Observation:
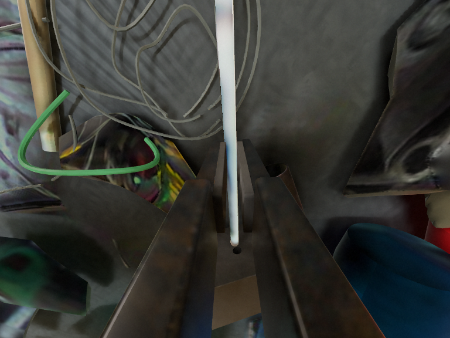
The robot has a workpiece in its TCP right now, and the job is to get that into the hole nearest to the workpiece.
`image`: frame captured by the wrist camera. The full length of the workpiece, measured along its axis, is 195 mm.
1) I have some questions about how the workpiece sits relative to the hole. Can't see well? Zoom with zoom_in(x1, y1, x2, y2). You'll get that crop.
zoom_in(180, 180, 280, 280)
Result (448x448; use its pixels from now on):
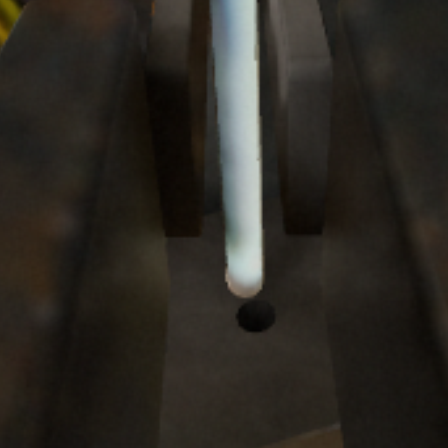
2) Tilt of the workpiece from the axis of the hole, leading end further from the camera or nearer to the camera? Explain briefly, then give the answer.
If it were straight, the workpiece would be seen about 46° from end-on
It's seen about 33° from end-on
Its tail end leans 46 - 33 = 13° nearer to the camera, so its leading end points further from the camera
Final answer: Further
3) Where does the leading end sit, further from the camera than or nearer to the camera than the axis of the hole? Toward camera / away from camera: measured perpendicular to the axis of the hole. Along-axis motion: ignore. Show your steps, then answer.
Leading end at (245, 282), hole at (256, 315)
Gap along the axis ≈ 6.5 mm
Pushed straight in, it lands at (248, 305)
Its miss has a component of 11.0 px further from the camera
Scale that way ≈ 3.74 px/mm
Offset = 11.0 / 3.74 = 2.9 mm
Final answer: Further
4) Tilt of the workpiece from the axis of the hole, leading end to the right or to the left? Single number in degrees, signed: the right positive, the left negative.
-4
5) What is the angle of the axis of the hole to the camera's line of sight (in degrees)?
44°
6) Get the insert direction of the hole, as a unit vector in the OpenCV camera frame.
[0.14, 0.95, 0.28]
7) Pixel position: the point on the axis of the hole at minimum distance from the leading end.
(252, 291)
